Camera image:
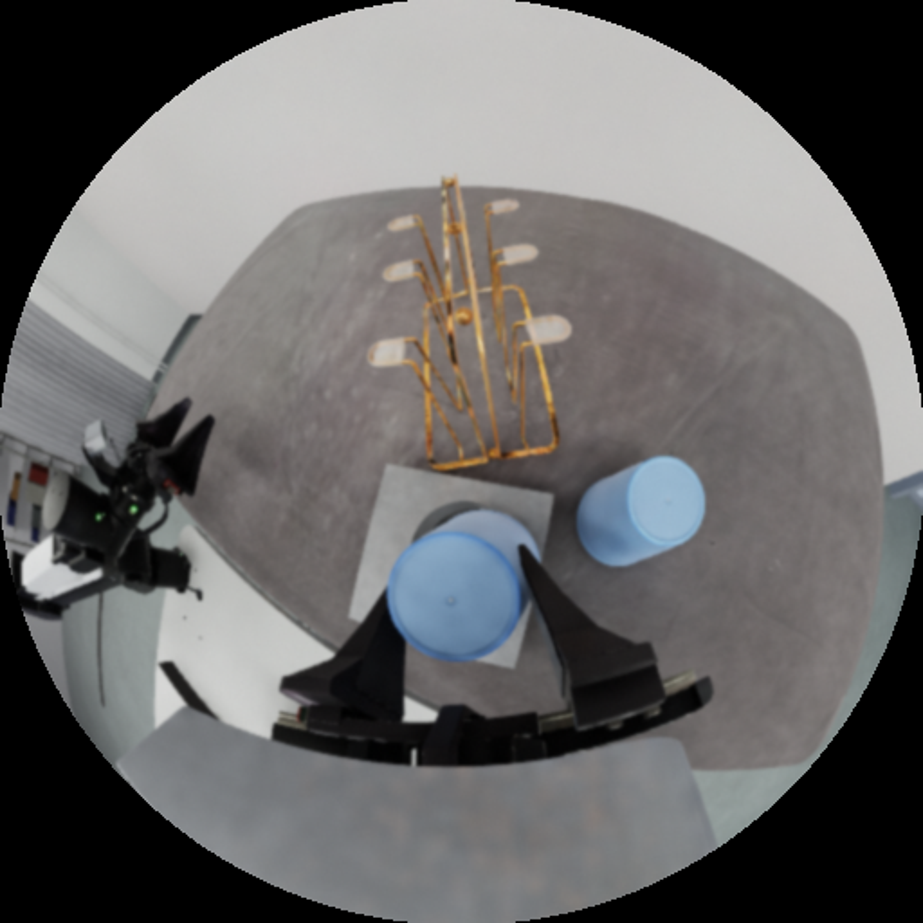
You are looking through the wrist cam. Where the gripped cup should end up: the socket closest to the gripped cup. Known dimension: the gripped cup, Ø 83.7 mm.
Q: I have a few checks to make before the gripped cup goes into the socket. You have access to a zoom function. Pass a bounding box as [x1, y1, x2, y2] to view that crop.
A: [350, 430, 610, 690]
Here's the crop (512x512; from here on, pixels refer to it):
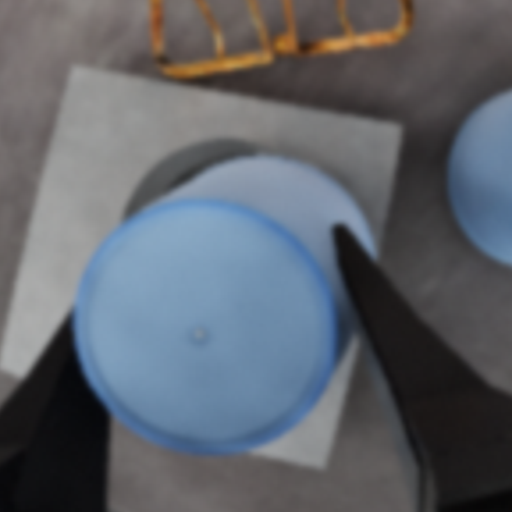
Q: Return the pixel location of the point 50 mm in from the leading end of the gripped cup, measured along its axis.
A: [241, 290]
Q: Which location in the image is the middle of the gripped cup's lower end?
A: [261, 268]
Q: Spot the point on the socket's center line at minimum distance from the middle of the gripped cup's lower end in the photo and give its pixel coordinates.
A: [219, 247]
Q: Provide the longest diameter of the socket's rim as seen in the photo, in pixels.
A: 217 px
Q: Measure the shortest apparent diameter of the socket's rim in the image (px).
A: 215 px
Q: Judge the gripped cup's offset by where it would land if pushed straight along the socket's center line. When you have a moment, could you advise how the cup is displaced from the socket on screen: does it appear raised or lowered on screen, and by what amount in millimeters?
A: Lowered, 7.9 mm
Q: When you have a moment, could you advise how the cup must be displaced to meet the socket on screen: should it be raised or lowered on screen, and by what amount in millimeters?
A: Raised, 7.9 mm
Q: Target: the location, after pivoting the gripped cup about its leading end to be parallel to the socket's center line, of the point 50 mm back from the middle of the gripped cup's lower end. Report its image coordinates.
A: [240, 273]
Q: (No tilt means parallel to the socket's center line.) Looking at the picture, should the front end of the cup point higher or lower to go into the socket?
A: lower
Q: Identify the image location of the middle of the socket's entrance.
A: [223, 247]
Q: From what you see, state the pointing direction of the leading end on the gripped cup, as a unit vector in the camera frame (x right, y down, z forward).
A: [0.18, 0.20, 0.96]
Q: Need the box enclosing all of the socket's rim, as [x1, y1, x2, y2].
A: [117, 139, 334, 356]
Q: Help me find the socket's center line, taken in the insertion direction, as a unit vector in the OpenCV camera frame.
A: [0.19, 0.29, 0.94]
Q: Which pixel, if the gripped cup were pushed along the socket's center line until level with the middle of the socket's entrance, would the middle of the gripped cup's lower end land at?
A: [263, 267]
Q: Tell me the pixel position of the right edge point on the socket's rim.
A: [335, 245]
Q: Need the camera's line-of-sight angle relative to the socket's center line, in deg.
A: 10°
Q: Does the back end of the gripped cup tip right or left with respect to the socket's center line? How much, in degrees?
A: 0°
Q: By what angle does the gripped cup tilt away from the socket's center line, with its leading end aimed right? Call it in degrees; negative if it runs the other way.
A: 0
